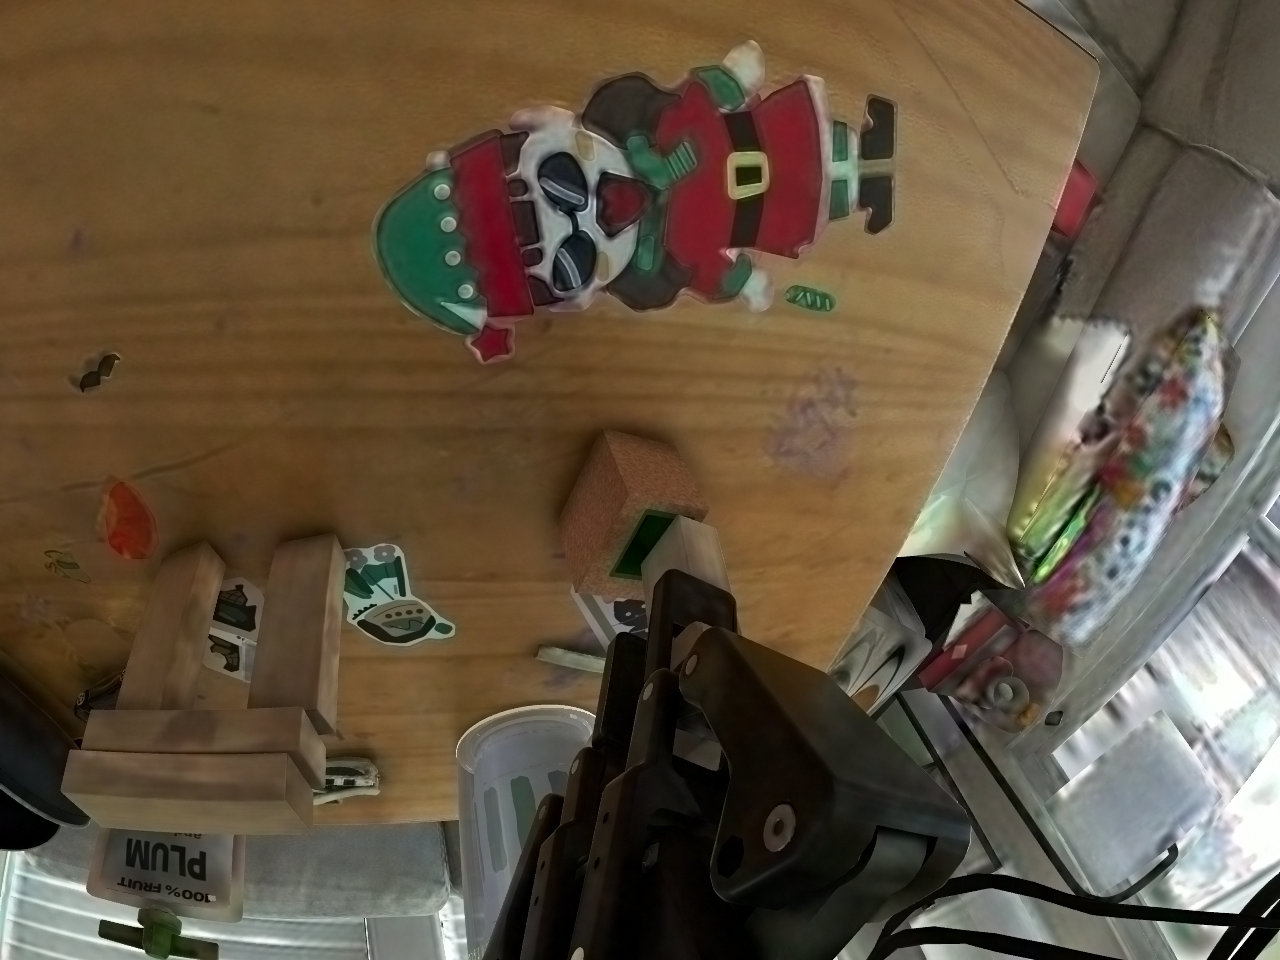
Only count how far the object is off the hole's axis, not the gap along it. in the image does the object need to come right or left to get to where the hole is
left
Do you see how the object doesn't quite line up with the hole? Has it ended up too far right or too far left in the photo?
It's ended up too far right.
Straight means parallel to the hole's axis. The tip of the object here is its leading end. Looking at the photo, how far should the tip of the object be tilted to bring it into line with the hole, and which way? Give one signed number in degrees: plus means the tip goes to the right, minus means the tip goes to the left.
-10°
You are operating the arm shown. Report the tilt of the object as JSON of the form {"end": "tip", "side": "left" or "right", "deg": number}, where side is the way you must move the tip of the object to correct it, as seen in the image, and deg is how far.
{"end": "tip", "side": "left", "deg": 10}
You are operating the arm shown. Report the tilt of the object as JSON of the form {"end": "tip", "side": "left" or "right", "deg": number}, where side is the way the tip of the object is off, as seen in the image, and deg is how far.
{"end": "tip", "side": "right", "deg": 10}
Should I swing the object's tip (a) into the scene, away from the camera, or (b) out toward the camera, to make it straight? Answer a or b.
b
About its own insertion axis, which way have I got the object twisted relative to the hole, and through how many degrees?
Clockwise, through 3 degrees.
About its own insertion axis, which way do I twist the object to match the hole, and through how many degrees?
Counterclockwise, through 3 degrees.
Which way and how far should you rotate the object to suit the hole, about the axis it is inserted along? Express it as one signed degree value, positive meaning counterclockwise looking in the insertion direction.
+3°
